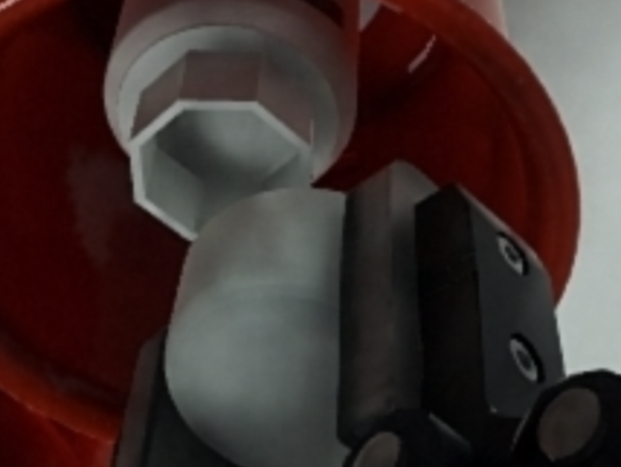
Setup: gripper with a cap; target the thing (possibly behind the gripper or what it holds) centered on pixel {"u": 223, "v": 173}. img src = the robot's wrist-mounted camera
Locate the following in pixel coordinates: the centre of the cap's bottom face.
(315, 301)
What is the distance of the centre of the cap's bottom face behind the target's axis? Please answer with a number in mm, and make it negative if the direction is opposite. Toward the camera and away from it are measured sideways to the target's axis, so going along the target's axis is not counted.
-5
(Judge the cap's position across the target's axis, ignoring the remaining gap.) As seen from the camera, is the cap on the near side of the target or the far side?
near
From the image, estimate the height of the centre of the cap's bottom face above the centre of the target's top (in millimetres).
29 mm
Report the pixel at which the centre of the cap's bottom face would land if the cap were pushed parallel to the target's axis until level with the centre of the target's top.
(321, 152)
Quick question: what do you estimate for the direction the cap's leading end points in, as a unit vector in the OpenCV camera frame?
[0.10, -0.54, 0.83]
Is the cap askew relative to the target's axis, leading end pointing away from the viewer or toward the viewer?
Away
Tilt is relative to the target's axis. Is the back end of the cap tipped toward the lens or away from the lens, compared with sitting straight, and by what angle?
Toward the lens, 4°
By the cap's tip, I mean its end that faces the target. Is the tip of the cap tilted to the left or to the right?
The tip is tilted to the right.
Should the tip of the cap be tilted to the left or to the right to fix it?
The tip should be tilted to the left.
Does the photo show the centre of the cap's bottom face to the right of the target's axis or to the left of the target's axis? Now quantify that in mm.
Right, 13 mm
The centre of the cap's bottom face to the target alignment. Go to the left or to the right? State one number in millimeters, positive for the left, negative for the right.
13
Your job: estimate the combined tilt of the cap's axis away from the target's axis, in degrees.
8°
